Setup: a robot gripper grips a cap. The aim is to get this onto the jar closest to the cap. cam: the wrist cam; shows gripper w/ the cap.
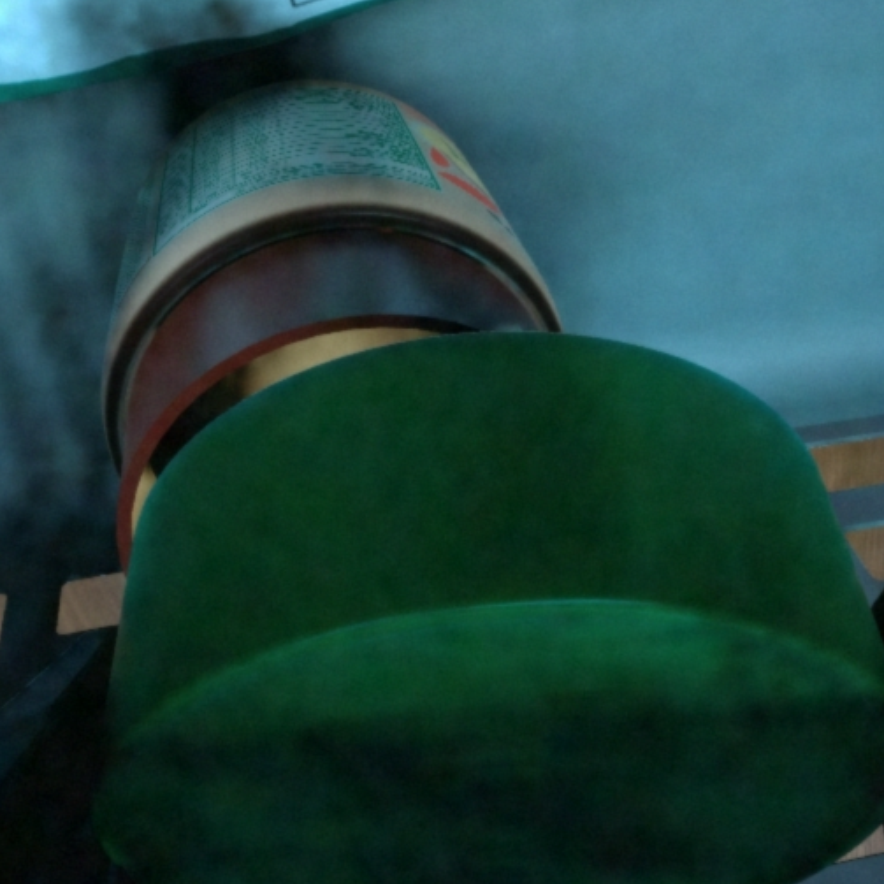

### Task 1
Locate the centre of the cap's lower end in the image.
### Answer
(482, 578)
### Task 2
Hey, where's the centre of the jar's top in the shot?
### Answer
(368, 525)
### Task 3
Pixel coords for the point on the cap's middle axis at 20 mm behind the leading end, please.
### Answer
(500, 779)
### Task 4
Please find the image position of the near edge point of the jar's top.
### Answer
(310, 321)
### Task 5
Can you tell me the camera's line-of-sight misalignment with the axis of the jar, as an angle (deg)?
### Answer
41 deg
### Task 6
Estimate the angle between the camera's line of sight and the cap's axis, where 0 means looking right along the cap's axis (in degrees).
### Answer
56 deg
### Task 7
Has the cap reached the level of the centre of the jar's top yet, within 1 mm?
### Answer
no
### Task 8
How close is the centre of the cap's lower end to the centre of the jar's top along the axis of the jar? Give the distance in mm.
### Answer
24 mm
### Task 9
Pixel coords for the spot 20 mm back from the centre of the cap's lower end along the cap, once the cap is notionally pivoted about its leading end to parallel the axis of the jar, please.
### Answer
(535, 747)
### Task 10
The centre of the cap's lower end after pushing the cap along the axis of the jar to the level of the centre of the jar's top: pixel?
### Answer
(436, 436)
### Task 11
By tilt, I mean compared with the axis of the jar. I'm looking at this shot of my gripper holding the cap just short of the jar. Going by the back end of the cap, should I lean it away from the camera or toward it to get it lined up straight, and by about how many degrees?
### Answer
Toward the camera, 11°
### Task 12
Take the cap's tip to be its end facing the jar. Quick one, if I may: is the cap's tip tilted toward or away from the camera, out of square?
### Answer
Toward
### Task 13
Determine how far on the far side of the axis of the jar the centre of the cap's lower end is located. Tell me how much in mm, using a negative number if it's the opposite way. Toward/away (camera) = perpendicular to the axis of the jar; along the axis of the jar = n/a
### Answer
-11
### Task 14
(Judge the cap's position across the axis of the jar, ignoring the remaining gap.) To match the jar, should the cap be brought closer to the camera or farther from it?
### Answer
Farther
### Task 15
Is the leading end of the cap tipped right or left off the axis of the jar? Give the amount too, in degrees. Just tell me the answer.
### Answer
right, 10 deg
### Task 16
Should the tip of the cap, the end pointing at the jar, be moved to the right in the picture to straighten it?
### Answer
No
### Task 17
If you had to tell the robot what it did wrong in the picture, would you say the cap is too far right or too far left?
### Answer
I'd say it's too far right.
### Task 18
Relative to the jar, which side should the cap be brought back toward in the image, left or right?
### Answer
Left
